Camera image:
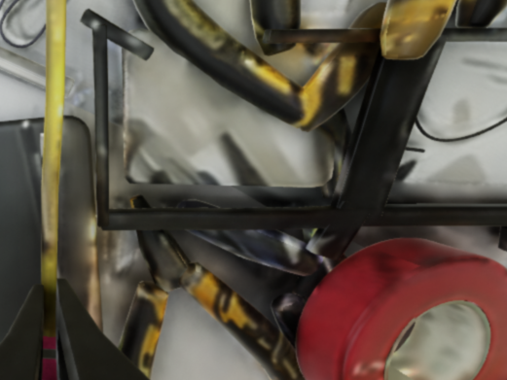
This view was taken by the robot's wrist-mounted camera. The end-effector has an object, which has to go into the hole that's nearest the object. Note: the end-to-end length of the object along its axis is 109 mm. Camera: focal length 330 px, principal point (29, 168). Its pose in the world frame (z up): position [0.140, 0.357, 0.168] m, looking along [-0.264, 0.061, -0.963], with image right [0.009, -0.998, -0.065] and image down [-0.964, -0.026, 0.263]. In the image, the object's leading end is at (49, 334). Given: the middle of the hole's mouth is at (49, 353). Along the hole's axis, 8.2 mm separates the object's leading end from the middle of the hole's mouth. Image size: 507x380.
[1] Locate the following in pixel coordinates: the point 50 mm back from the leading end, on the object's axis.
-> (52, 201)
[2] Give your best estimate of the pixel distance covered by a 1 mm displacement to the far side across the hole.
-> 2.3
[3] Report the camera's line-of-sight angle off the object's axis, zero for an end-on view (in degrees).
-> 45°
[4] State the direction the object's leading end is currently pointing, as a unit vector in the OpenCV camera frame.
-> [0.00, 0.95, 0.31]
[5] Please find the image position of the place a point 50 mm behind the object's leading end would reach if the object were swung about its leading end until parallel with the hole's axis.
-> (52, 197)
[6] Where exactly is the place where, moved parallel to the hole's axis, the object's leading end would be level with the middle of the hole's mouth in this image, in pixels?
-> (48, 354)
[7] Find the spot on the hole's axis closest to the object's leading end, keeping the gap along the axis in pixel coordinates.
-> (50, 334)
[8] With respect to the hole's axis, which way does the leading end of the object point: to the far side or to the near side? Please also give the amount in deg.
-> Far side, 3°
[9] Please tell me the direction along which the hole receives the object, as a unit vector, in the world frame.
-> [-1.00, 0.00, 0.00]
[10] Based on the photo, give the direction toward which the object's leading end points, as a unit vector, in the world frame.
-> [-1.00, -0.01, -0.05]
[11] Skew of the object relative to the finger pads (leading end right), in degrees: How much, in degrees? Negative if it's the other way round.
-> 0
